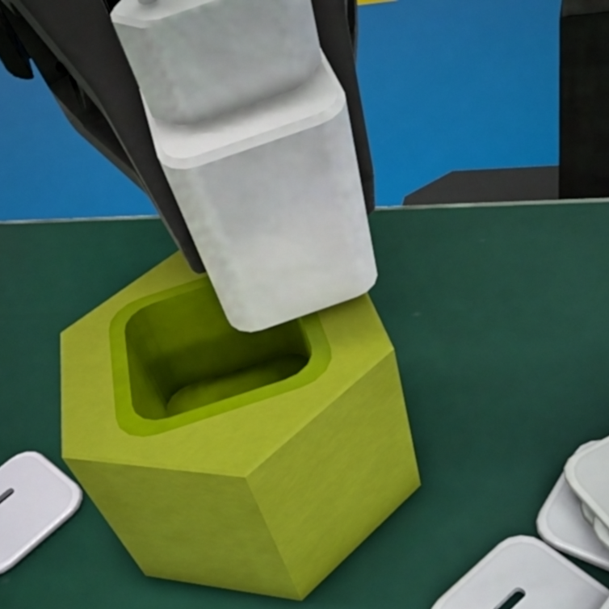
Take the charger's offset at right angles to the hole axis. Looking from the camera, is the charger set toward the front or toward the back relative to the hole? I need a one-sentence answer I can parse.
It is set toward the back.

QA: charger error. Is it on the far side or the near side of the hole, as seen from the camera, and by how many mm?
Far side, 11.0 mm

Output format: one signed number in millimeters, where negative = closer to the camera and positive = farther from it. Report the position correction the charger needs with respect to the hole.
-11.0

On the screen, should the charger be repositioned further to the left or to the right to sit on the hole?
It should be repositioned further to the left.

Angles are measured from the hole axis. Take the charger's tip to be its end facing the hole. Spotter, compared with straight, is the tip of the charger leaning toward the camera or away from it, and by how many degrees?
Away from the camera, 9°
